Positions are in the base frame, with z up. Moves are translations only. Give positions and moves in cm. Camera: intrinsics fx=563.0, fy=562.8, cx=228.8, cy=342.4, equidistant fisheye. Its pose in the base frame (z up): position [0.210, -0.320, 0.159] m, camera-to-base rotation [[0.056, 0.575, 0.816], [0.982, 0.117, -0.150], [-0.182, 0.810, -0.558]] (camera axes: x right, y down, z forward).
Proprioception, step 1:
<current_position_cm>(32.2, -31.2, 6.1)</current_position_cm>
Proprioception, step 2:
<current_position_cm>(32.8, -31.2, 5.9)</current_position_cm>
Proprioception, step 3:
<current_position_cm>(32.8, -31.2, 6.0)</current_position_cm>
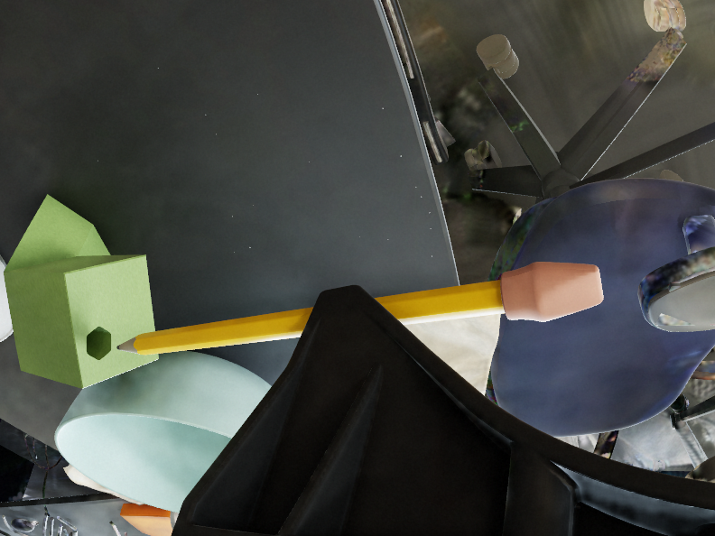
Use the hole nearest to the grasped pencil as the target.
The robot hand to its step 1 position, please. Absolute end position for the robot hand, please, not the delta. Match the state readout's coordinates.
(32.2, -31.2, 6.1)
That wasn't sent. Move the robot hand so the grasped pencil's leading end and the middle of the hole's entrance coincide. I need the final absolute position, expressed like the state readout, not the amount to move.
(33.5, -32.4, 5.4)
